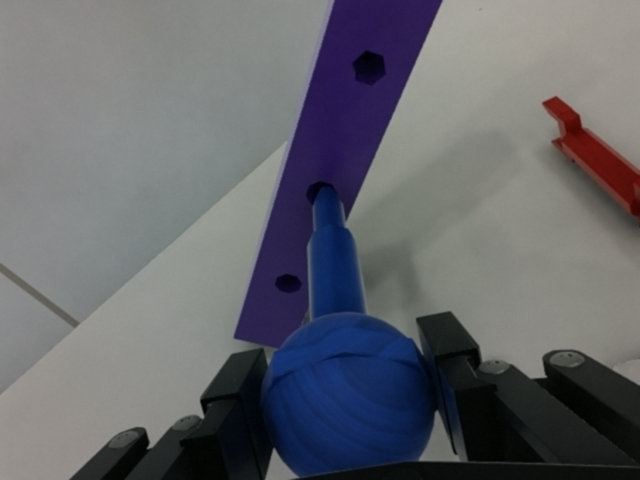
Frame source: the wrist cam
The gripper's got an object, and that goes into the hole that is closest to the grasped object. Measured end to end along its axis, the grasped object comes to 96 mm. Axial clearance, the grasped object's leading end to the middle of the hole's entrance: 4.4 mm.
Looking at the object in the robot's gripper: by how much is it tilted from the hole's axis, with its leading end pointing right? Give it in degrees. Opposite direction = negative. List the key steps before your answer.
Leading end at [326, 191]
50 mm back along its center line: [337, 296]
If it were straight, that would be at [319, 301]
The difference has a component of 17.7 px right
At about 4.01 px/mm, that's 17.7 / 4.01 = 4.4 mm
Its back end leans asin(4.4 / 50) = 5° that way, so its leading end points left
Final answer: -5
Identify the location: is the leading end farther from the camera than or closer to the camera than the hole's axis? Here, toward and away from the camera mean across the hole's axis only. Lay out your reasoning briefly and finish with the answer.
Leading end at [326, 191], hole at [321, 194]
Gap along the axis ≈ 4.4 mm
Pushed straight in, it lands at [326, 184]
Its miss has a component of 10.8 px closer to the camera
Scale that way ≈ 2.45 px/mm
Offset = 10.8 / 2.45 = 4.4 mm
Final answer: closer
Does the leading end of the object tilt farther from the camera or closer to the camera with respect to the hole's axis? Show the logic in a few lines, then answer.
If it were straight, the object would be seen about 33° from end-on
It's seen about 31° from end-on
Its back end leans 33 - 31 = 2° closer to the camera, so its leading end points farther from the camera
Final answer: farther
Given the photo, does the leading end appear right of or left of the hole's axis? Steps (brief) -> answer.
Leading end at [326, 191], hole at [321, 194]
Gap along the axis ≈ 4.4 mm
Pushed straight in, it lands at [326, 184]
Its miss has a component of 4.1 px right
Scale that way ≈ 2.91 px/mm
Offset = 4.1 / 2.91 = 1.4 mm
Final answer: right
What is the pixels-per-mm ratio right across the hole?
2.9
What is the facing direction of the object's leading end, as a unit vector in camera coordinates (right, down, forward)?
[-0.04, -0.60, 0.80]
